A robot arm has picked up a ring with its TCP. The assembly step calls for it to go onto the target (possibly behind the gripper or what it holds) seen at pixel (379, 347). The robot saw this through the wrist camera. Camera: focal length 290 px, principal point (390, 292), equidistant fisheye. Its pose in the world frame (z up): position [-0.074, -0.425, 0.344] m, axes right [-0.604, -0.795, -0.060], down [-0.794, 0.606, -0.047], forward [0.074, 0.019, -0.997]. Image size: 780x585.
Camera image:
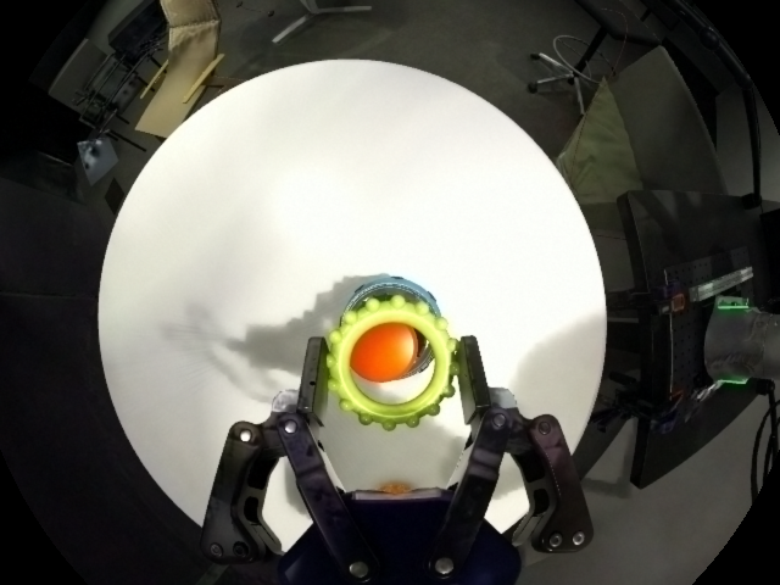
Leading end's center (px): (392, 362)
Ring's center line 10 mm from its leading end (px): (392, 365)
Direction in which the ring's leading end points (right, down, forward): [-0.03, 0.06, 1.00]
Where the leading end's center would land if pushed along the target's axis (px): (392, 360)

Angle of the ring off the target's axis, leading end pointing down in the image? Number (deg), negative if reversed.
1

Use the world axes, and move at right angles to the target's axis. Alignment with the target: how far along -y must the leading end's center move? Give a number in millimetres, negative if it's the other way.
-1

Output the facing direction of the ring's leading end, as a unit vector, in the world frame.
[0.04, 0.08, -1.00]

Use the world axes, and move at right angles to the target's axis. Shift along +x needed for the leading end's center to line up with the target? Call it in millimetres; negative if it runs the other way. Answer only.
10

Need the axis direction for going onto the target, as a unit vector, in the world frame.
[0.00, 0.00, -1.00]

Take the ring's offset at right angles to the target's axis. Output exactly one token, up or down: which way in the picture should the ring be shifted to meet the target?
up

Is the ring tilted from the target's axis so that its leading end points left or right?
Left

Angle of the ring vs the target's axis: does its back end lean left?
No
